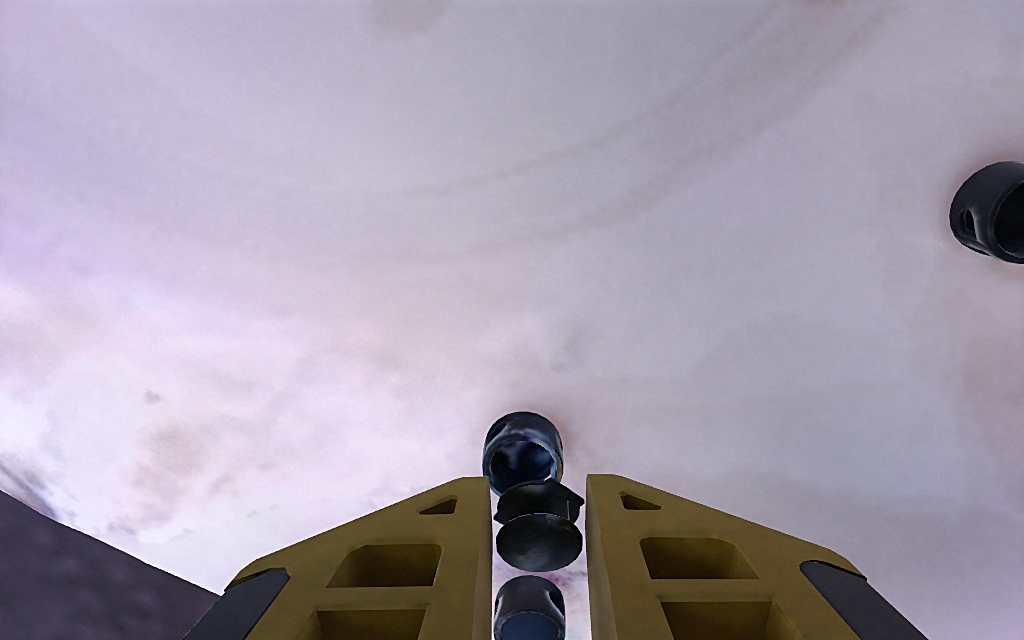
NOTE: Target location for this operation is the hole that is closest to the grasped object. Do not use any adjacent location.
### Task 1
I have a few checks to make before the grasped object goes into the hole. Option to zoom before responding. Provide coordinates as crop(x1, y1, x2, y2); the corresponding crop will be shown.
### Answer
crop(440, 340, 710, 610)
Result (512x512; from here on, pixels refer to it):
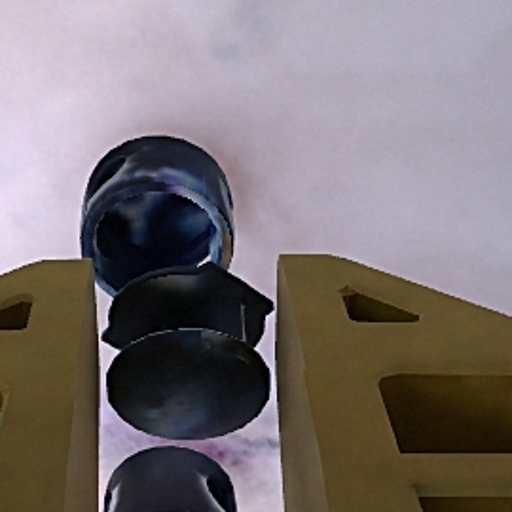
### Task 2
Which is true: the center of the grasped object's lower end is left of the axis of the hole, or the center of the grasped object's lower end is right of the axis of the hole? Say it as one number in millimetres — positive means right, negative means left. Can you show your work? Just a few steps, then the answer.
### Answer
Leading end at (186, 315), hole at (156, 248)
Gap along the axis ≈ 21.9 mm
Pushed straight in, it lands at (184, 178)
Its miss has a component of 27.3 px right
Scale that way ≈ 9.7 px/mm
Offset = 27.3 / 9.7 = 2.8 mm
Answer: 2.8
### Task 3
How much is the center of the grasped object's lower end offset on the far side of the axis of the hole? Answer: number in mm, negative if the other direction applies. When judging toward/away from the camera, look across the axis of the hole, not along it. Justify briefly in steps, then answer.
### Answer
Leading end at (186, 315), hole at (156, 248)
Gap along the axis ≈ 21.9 mm
Pushed straight in, it lands at (184, 178)
Its miss has a component of 70.6 px closer to the camera
Scale that way ≈ 8.34 px/mm
Offset = 70.6 / 8.34 = 8.5 mm
Answer: -8.5
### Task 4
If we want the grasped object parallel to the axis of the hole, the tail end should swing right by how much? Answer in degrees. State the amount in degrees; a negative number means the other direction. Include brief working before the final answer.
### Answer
Leading end at (186, 315)
10 mm back along its center line: (189, 423)
If it were straight, that would be at (187, 398)
The difference has a component of 2.4 px right
At about 13.06 px/mm, that's 2.4 / 13.06 = 0.2 mm
Its tail end leans asin(0.2 / 10) = 1° that way, so its leading end points left
Answer: -1
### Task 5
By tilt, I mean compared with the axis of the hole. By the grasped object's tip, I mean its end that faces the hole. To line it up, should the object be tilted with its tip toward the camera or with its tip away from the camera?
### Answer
Tilt it 15° with its tip away from the camera.
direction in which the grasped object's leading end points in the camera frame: [0.01, -0.59, 0.81]
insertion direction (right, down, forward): [0.03, -0.35, 0.94]
